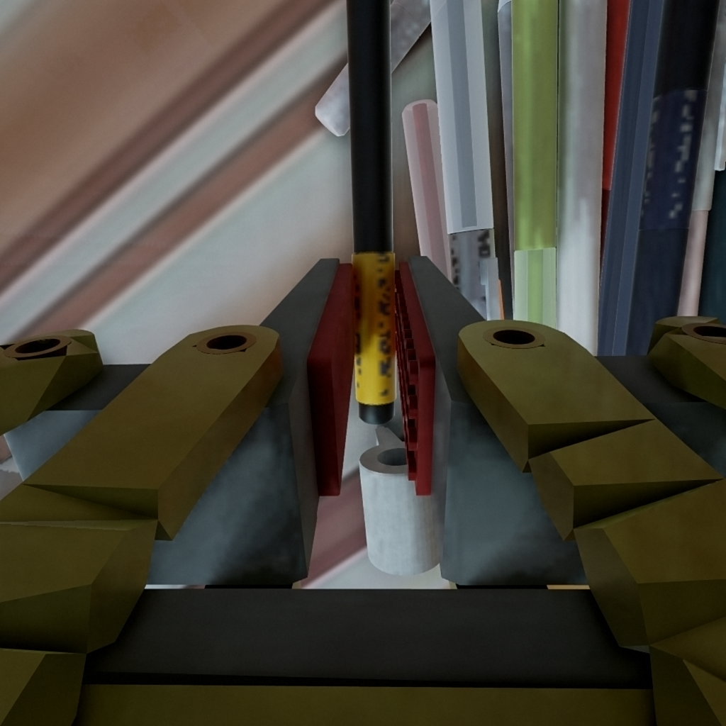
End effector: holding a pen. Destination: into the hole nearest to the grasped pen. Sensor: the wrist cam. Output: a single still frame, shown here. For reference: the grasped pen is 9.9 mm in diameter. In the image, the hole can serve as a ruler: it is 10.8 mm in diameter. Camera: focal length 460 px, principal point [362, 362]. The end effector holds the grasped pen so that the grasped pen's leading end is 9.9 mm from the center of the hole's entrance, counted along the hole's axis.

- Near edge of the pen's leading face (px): [376, 426]
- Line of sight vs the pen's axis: 71.0 deg
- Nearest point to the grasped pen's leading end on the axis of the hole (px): [395, 419]
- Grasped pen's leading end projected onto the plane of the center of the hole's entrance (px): [379, 456]
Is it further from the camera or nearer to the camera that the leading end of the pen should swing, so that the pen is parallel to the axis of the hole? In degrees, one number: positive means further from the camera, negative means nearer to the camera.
0.0
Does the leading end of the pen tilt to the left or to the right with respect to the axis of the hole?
Left
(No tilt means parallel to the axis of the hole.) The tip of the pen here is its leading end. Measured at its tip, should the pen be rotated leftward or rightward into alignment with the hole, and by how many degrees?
Rightward, 3.7°
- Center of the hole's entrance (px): [398, 456]
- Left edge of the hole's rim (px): [376, 458]
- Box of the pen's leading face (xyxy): [358, 414, 394, 426]
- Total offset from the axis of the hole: 4.7 mm
